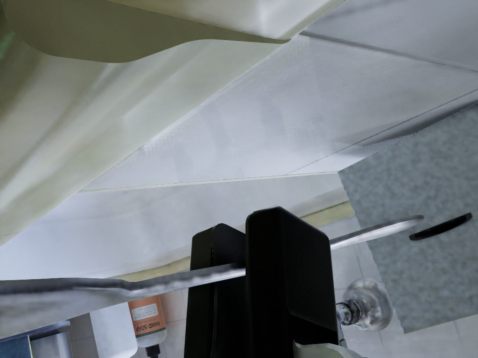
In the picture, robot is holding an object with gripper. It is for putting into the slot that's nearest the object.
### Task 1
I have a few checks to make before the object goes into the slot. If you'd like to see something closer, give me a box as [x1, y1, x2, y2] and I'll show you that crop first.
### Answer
[278, 140, 478, 340]
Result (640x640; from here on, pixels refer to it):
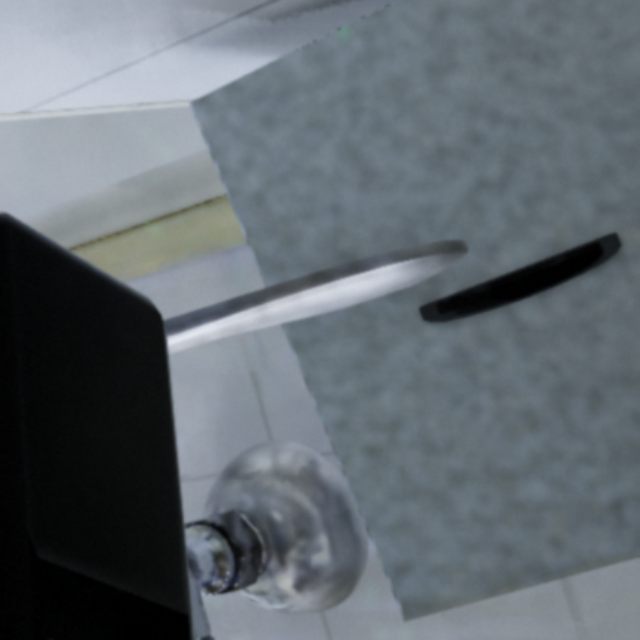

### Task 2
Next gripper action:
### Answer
Shift the object 3.6 mm right and 2.8 mm toward the bottom of the picture. Then guide it straight in.

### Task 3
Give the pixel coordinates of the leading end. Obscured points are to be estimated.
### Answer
(410, 278)

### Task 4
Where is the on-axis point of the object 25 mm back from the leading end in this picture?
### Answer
(329, 291)

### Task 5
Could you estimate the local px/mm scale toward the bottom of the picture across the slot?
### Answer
7.9

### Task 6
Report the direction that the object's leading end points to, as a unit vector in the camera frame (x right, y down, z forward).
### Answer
[0.59, 0.02, 0.81]

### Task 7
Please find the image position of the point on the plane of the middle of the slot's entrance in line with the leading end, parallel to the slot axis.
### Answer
(490, 261)
